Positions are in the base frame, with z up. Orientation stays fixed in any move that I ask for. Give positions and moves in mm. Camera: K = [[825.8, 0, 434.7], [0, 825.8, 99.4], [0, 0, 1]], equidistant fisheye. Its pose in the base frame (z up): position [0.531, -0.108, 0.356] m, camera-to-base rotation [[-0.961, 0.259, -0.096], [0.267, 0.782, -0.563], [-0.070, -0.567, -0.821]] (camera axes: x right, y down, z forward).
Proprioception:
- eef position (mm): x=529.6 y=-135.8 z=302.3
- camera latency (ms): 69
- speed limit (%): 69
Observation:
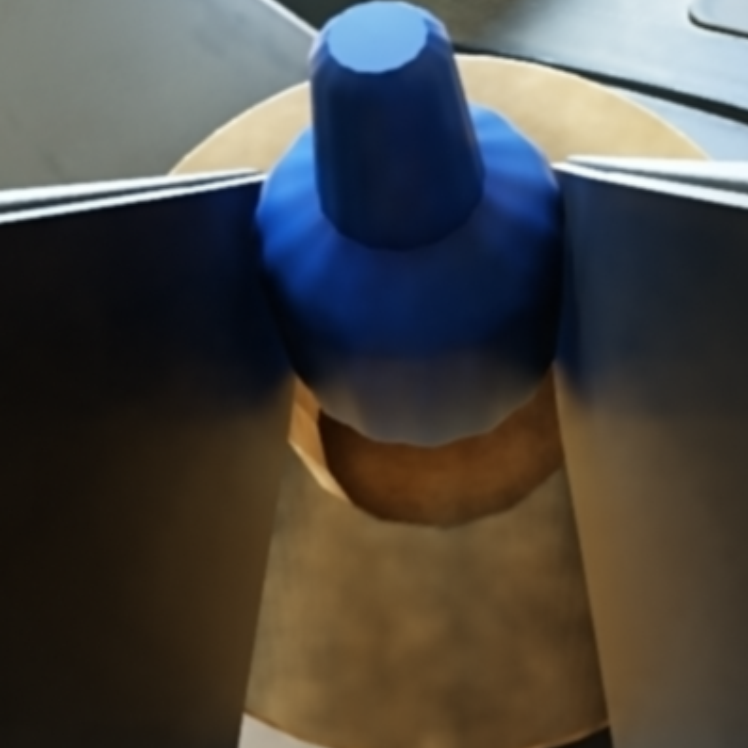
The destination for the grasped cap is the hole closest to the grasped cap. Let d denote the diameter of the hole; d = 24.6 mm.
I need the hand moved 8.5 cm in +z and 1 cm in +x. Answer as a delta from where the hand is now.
x=10.0 y=0.0 z=85.0
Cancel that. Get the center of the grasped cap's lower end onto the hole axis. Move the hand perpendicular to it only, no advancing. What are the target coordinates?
x=530.0 y=-133.5 z=302.3
